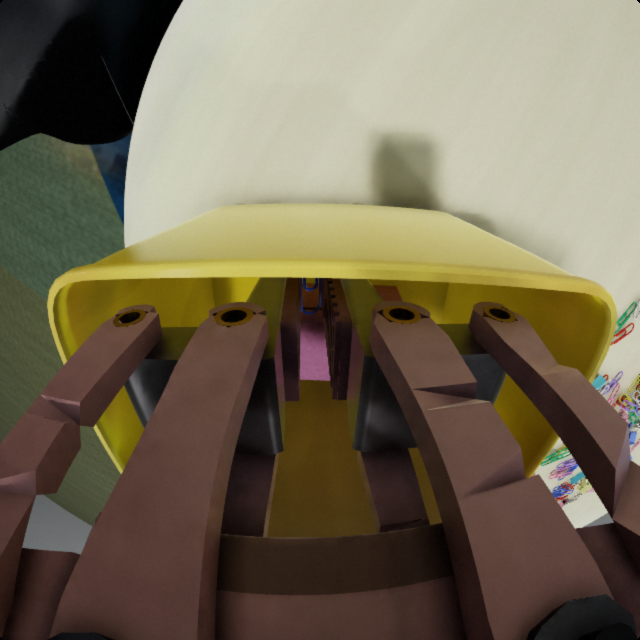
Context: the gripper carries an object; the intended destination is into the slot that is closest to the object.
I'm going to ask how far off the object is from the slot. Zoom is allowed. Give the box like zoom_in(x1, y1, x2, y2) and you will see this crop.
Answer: zoom_in(260, 250, 360, 350)
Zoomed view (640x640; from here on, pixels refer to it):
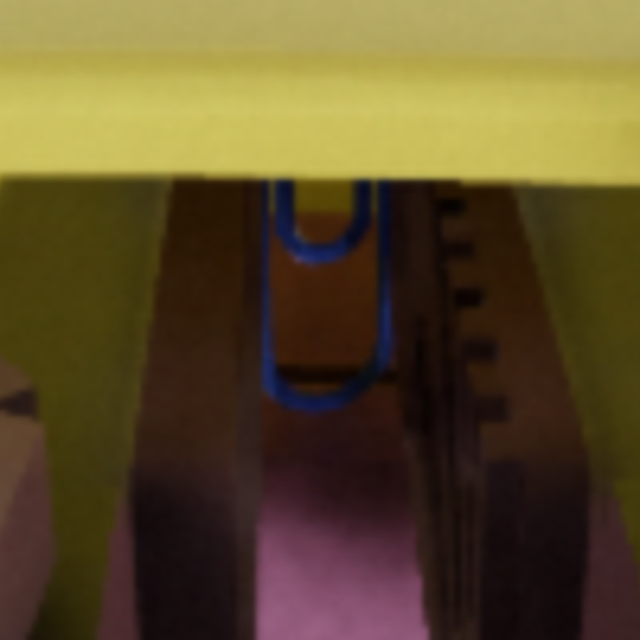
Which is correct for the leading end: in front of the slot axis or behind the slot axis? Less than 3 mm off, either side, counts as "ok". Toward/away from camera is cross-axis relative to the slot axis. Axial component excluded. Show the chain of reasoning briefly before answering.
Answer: Leading end at (325, 410), slot at (331, 375)
Gap along the axis ≈ 1.3 mm
Pushed straight in, it lands at (325, 429)
Its miss has a component of 53.6 px toward the viewer
Scale that way ≈ 7.34 px/mm
Offset = 53.6 / 7.34 = 7.3 mm
Answer: In front
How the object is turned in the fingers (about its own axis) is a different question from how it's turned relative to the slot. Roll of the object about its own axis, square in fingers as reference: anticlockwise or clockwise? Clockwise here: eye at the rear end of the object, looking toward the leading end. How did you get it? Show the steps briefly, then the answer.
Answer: Across its leading end, its midline runs from (273, 419) to (376, 401)
Square in the fingers, that would run from (269, 411) to (380, 409)
So it's rolled about 21° anticlockwise
Answer: Anticlockwise
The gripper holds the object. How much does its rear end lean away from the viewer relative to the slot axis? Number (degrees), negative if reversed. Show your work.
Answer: If it were straight, the object would be seen about 63° from end-on
It's seen about 63° from end-on
Its rear end leans 63 - 63 = 0°
Answer: 0
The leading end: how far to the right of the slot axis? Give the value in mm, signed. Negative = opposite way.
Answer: -0.4
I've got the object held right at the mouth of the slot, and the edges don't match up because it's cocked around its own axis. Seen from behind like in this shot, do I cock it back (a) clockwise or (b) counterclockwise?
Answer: a
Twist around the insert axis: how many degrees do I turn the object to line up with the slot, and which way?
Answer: 26°, clockwise
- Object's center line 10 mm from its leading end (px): (324, 254)
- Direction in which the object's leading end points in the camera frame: [-0.01, 0.88, 0.47]
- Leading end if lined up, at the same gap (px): (331, 357)
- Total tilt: 0 degrees
